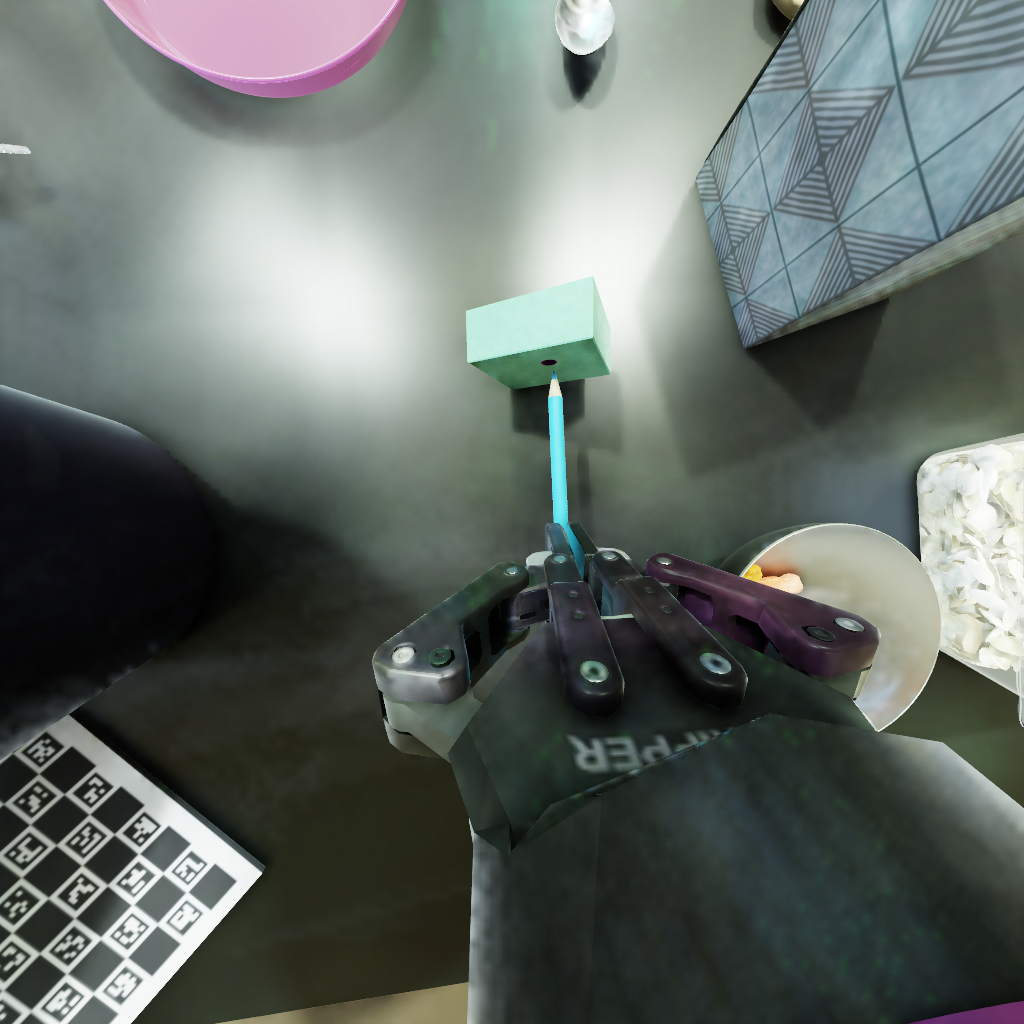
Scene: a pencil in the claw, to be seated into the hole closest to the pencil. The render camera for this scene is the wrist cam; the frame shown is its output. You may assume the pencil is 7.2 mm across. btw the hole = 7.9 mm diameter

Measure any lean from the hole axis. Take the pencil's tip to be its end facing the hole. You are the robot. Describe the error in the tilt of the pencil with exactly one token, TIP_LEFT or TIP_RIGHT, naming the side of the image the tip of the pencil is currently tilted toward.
TIP_LEFT

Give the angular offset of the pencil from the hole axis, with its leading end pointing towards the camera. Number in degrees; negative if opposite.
-5

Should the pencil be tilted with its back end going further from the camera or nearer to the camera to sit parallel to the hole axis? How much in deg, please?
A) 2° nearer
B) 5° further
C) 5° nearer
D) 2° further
B

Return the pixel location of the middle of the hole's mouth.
x=549, y=362

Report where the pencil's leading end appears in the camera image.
x=553, y=370

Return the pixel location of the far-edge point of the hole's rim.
x=549, y=365

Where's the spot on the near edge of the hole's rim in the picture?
x=548, y=359

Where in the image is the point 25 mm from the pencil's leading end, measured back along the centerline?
x=556, y=418

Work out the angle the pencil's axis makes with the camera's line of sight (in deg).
66

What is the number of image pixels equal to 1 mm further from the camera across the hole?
0.7

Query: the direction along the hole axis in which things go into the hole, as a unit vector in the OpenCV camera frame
[-0.02, -1.00, -0.07]

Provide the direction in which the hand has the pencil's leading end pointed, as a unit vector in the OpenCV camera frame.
[-0.04, -1.00, 0.02]

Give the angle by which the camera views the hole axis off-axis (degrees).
70

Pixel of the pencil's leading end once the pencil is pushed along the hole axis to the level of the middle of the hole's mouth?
x=553, y=362

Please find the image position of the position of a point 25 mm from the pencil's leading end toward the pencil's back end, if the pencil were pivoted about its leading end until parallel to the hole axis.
x=554, y=419
